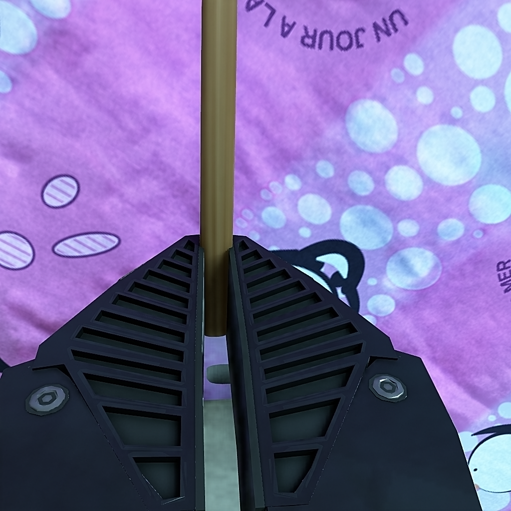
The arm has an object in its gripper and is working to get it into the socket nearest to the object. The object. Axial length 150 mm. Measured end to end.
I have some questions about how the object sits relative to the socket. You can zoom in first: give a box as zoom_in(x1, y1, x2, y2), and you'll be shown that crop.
zoom_in(110, 250, 300, 440)
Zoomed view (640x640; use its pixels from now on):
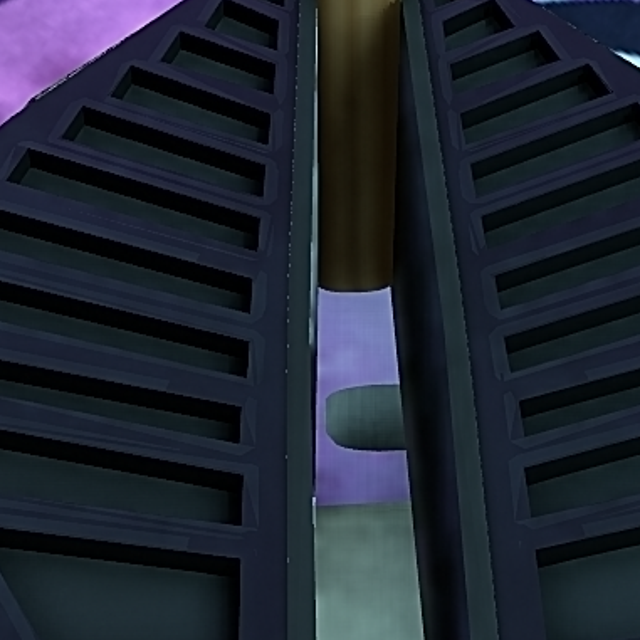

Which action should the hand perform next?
Swing the object's back end 5.6 degrees to the far side, pivoting on its leading end. Move the object 2.9 mm right. Then slide it straight in.

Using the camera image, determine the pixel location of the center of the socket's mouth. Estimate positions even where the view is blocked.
(391, 416)

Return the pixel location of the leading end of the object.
(354, 279)

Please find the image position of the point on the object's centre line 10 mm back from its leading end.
(355, 170)

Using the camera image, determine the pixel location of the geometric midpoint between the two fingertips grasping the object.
(355, 122)

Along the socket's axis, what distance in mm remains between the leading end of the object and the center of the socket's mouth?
12.6 mm

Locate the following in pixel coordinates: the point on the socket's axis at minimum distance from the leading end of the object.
(393, 282)

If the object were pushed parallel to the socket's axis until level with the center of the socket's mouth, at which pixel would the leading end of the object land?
(353, 413)
